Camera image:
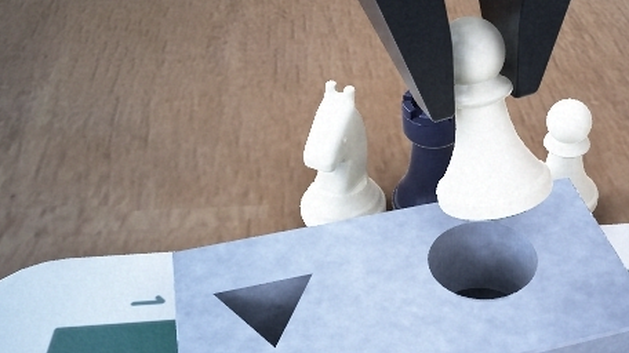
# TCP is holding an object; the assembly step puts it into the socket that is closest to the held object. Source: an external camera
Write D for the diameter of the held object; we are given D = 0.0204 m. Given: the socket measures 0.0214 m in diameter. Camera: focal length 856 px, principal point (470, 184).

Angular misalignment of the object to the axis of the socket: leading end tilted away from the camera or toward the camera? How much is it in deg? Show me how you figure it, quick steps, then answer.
If it were straight, the object would be seen about 50° from end-on
It's seen about 65° from end-on
Its back end leans 65 - 50 = 15° away from the camera, so its leading end points toward the camera
=> 15 degrees toward

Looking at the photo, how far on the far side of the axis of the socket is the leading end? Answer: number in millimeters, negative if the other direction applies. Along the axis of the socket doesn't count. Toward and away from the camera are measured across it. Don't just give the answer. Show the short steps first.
Leading end at (496, 196), socket at (482, 258)
Gap along the axis ≈ 18.7 mm
Pushed straight in, it lands at (492, 270)
Its miss has a component of 11.6 px toward the camera
Scale that way ≈ 3.68 px/mm
Offset = 11.6 / 3.68 = 3.2 mm
=> -3.2

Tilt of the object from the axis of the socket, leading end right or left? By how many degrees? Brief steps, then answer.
Leading end at (496, 196)
30 mm back along its center line: (466, 32)
If it were straight, that would be at (503, 49)
The difference has a component of 38.5 px left
At about 6.27 px/mm, that's 38.5 / 6.27 = 6.1 mm
Its back end leans asin(6.1 / 30) = 12° that way, so its leading end points right
=> 12 degrees right

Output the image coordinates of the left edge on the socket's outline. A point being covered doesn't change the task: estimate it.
(427, 256)

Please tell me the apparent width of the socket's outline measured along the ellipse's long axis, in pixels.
110

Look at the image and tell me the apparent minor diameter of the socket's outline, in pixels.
77

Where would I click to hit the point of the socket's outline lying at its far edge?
(484, 221)

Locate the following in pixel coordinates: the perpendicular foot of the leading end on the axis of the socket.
(485, 184)
